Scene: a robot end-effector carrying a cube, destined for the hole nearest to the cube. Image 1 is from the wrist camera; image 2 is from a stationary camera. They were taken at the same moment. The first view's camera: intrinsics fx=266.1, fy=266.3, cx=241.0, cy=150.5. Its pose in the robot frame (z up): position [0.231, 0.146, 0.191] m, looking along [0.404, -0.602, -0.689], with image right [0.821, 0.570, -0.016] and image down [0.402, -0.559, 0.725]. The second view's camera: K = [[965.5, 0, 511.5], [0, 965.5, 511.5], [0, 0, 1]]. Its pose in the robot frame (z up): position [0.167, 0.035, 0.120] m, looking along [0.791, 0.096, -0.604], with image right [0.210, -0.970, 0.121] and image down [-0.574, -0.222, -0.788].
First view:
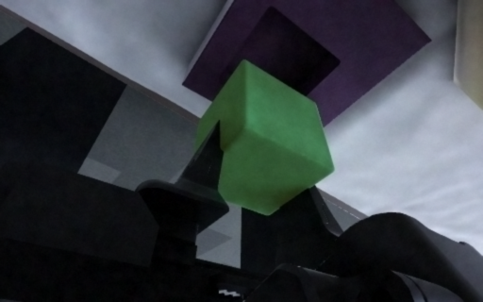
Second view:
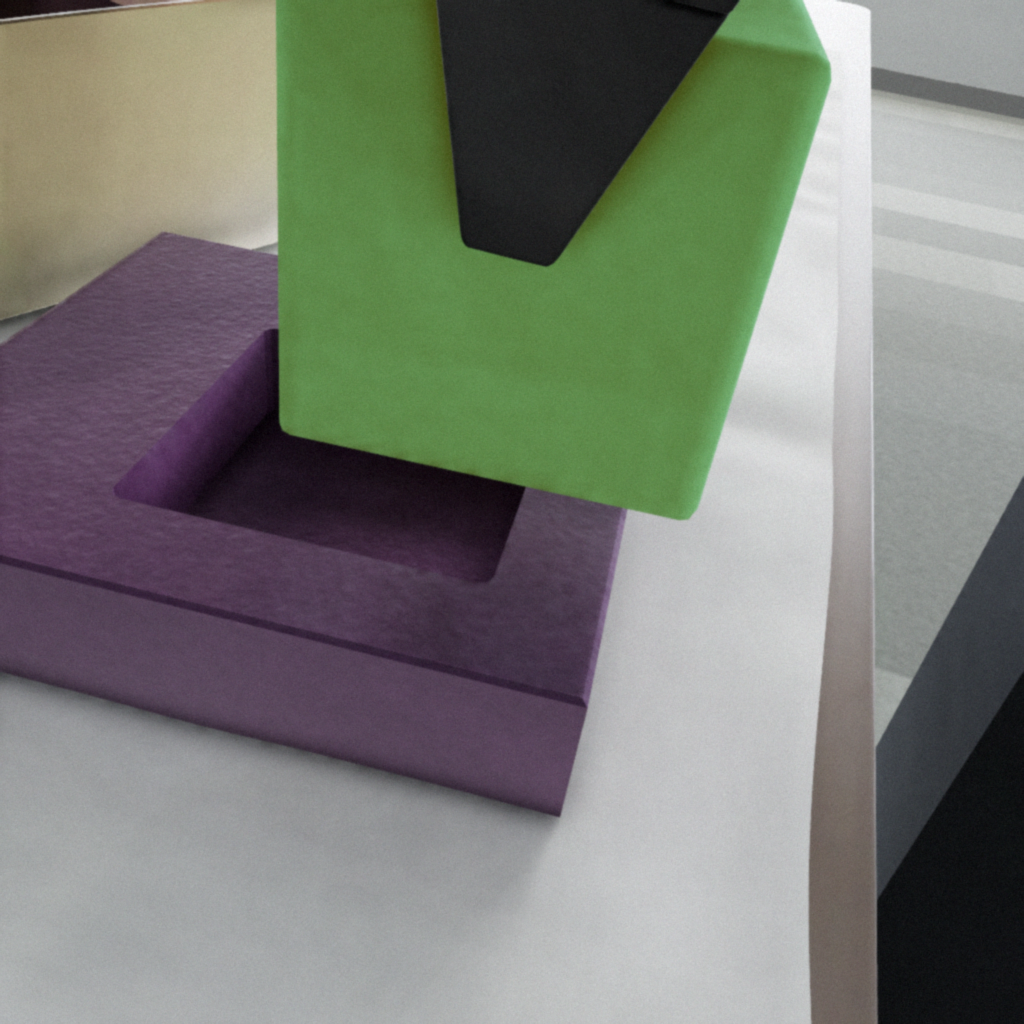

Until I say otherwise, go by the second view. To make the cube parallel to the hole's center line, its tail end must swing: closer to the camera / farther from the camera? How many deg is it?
0.8° closer

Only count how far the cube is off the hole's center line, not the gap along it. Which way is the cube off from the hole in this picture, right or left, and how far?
Right, 25.6 mm

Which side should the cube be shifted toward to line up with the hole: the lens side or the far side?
the far side

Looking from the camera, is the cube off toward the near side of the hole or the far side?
Near side

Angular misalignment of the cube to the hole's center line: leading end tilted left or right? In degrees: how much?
0.9° left

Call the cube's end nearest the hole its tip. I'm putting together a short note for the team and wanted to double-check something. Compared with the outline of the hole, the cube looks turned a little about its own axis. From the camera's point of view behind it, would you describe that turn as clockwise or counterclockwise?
Counterclockwise

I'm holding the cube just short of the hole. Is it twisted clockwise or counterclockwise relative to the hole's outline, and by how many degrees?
Counterclockwise, 1.6 degrees.

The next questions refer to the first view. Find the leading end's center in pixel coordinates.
(255, 111)

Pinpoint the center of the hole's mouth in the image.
(276, 71)

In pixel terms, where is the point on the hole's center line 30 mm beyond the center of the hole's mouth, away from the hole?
(280, 97)

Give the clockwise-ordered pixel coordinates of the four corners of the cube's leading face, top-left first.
(243, 57), (316, 102), (264, 151), (198, 120)

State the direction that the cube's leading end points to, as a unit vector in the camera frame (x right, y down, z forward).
[0.01, -0.74, 0.67]

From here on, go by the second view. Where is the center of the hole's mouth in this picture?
(361, 435)

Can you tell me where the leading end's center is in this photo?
(518, 383)

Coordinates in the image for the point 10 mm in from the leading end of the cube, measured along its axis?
(527, 328)

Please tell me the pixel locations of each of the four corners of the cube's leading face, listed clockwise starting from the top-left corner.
(394, 279), (701, 342), (691, 528), (276, 437)

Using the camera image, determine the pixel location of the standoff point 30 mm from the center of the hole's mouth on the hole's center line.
(366, 276)

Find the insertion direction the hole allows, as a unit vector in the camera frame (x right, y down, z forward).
[-0.12, 0.79, 0.60]

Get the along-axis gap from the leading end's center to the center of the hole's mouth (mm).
16.4

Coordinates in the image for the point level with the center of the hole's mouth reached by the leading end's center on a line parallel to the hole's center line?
(506, 465)

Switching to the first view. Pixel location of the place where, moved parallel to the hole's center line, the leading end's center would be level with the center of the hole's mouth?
(255, 98)

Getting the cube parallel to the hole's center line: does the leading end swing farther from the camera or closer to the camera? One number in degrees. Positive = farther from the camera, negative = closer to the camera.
1.1

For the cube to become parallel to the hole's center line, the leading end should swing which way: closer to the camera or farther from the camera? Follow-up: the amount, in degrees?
1.1° farther
